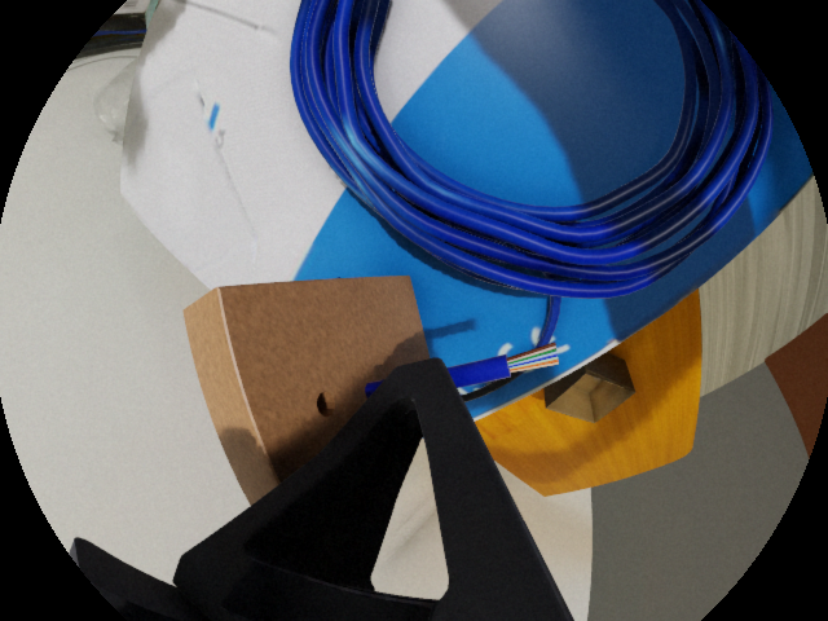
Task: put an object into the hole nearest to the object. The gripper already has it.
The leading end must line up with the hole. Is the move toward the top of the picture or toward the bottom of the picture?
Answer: Down
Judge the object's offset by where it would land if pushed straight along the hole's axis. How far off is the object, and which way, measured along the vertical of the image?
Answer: 3.1 mm toward the top
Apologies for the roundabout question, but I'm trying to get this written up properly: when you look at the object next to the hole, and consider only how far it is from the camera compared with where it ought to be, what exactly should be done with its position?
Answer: Move it closer to the camera
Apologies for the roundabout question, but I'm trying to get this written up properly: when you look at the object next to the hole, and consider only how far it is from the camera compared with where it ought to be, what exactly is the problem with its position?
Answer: It's too far from the camera
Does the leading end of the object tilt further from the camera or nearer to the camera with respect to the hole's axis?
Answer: Nearer
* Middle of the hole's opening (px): (326, 404)
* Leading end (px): (370, 391)
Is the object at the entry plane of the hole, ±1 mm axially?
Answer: No
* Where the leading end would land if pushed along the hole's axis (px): (343, 393)
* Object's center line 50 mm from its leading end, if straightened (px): (540, 370)
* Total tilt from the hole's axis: 5°
